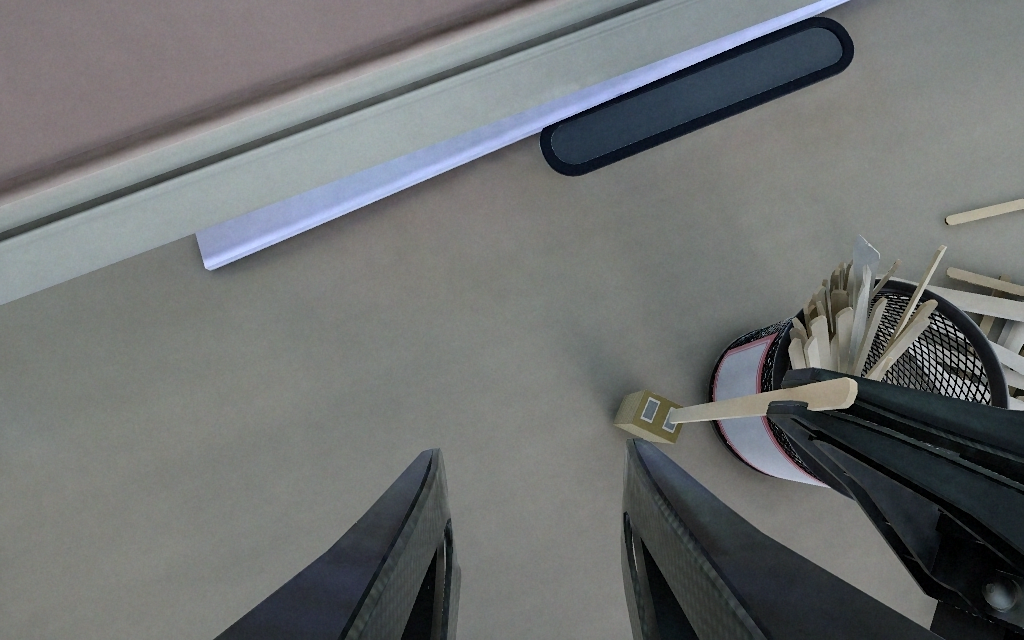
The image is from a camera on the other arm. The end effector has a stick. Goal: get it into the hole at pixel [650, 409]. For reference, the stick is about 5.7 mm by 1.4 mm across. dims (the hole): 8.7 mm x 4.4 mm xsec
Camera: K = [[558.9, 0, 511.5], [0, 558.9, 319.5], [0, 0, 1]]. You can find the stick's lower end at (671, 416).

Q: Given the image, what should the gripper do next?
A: Roll the stick 8.1 degrees clockwise, as seen from its back end. Shift the stick 0.50 cm left and 0.34 cm up in the image. Then push it straight in.
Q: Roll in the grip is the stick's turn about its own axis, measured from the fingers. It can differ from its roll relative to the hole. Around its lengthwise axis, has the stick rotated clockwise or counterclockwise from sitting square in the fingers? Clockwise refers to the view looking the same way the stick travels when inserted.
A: counterclockwise
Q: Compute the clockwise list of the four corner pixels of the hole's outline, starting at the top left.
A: (649, 399), (658, 403), (651, 420), (642, 416)
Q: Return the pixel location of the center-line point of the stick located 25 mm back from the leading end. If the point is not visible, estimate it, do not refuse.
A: (687, 414)
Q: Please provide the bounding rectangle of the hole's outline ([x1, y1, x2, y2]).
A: [642, 399, 658, 420]
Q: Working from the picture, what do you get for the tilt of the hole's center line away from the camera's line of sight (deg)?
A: 12.9
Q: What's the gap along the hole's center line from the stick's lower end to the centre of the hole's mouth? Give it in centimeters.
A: Can't tell exactly from nearly end-on: probably 0.50 to 3.30 cm. A look from the side would settle it.
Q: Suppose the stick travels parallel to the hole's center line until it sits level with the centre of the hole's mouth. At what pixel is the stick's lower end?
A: (661, 417)
